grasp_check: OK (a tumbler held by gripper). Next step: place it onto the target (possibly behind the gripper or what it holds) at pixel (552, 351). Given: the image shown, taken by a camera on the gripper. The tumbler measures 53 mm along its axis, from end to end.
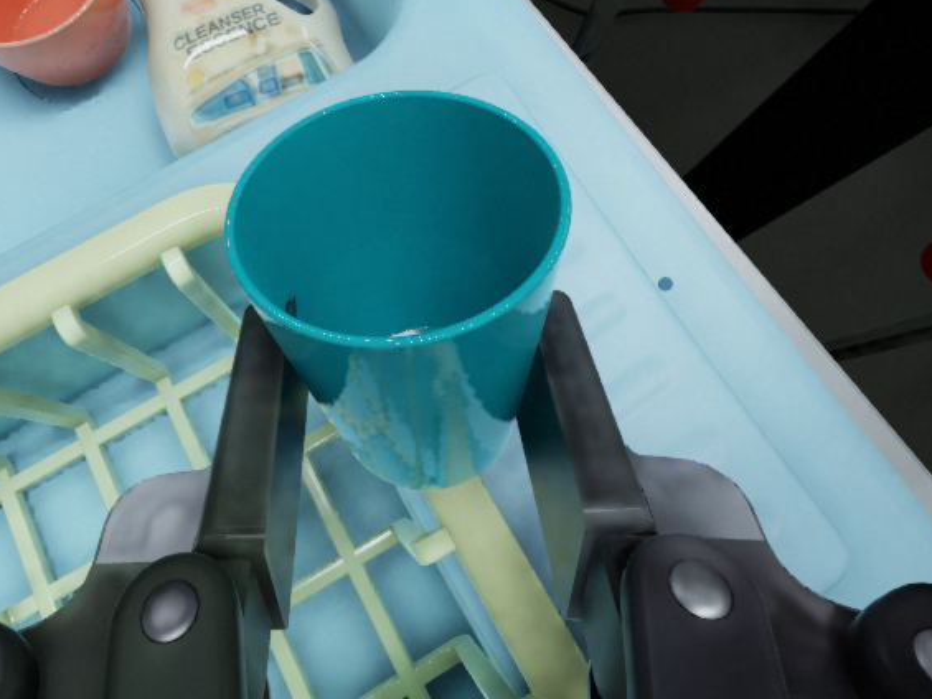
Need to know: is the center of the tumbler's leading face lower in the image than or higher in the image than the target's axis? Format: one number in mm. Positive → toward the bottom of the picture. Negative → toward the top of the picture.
11.0
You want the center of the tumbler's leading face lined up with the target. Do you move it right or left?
right
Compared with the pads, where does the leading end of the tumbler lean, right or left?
right
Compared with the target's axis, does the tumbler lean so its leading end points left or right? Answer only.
right
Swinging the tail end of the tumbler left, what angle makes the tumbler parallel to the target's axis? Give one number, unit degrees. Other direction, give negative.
-6.2
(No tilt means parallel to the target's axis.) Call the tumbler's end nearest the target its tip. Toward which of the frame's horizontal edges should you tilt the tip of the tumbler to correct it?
Toward the top edge
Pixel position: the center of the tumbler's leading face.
[426, 404]
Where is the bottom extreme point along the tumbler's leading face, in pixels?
[426, 492]
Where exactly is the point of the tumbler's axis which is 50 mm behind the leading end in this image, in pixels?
[394, 213]
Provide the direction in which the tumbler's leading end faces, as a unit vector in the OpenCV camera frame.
[0.15, 0.66, 0.74]
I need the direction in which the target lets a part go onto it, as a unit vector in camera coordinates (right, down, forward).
[0.04, 0.32, 0.95]
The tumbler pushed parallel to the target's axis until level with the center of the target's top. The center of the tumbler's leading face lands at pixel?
[422, 409]
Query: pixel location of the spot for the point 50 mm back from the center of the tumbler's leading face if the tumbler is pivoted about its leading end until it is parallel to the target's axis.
[448, 370]
